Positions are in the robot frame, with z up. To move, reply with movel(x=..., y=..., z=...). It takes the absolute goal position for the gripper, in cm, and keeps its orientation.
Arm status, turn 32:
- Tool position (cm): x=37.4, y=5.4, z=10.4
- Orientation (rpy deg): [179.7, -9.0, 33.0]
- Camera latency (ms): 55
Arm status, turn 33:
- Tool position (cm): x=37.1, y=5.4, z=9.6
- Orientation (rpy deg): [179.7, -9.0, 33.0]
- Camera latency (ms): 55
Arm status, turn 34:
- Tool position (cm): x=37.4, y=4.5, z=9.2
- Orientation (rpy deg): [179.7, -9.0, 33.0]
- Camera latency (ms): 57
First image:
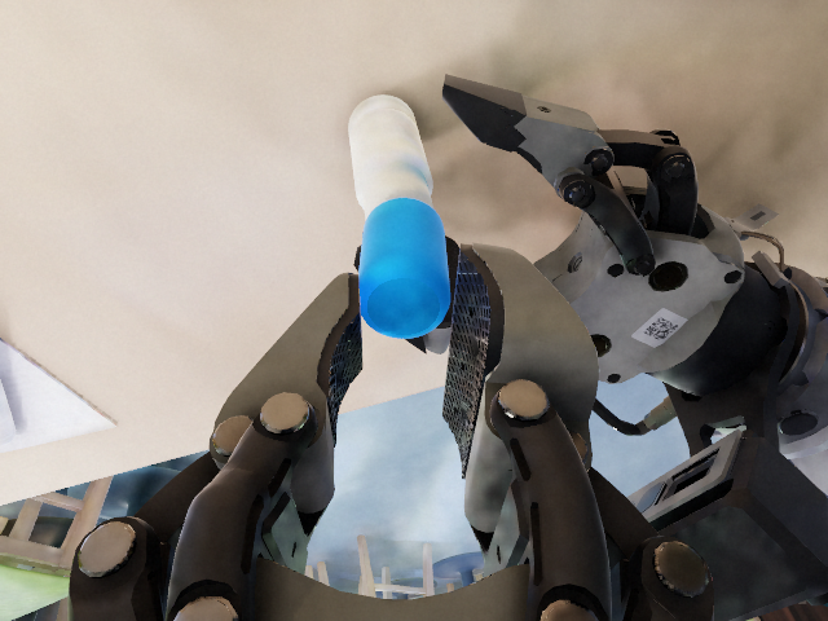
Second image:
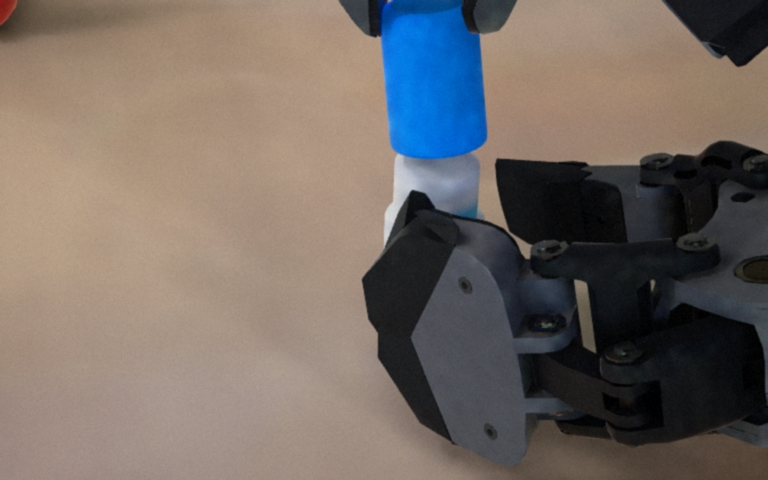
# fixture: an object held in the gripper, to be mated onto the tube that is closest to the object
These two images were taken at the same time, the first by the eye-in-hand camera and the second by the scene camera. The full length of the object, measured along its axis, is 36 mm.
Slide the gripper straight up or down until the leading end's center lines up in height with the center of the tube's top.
movel(x=37.4, y=4.5, z=8.6)
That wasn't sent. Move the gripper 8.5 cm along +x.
movel(x=45.9, y=4.5, z=9.2)
